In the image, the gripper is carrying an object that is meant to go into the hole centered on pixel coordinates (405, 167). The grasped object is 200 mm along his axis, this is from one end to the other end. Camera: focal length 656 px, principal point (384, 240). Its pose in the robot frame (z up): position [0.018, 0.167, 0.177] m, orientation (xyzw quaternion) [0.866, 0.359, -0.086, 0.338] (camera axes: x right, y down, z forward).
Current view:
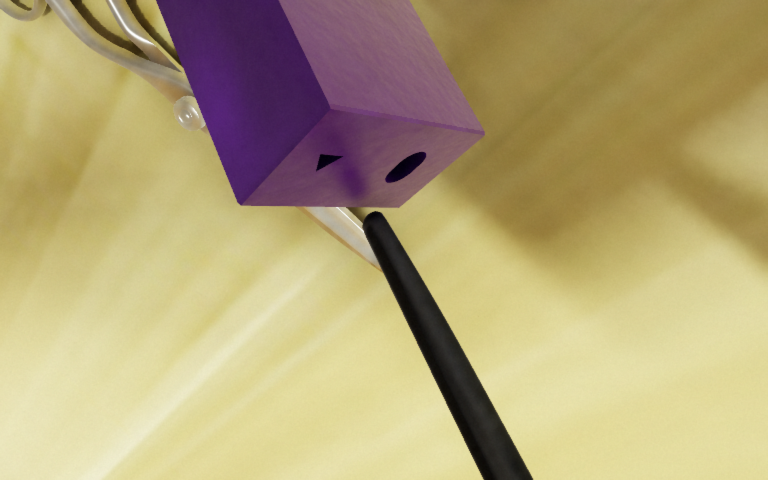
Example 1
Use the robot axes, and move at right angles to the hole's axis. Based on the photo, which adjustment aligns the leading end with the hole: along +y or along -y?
+y

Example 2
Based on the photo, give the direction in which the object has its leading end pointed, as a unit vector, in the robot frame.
[-0.84, -0.06, -0.54]

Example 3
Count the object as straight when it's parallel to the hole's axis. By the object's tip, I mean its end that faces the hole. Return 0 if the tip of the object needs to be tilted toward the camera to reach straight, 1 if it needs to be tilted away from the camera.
0

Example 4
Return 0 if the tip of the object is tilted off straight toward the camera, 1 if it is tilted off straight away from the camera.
1

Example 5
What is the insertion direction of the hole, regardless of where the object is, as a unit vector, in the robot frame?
[-0.85, 0.00, -0.53]

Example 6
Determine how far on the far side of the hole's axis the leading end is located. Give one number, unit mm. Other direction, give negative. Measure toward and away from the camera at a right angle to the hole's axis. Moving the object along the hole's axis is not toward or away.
+5.8

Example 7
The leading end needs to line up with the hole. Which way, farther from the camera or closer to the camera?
Closer
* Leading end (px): (369, 215)
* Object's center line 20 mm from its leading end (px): (430, 330)
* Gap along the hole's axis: 1.7 mm
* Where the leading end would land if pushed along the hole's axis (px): (364, 205)
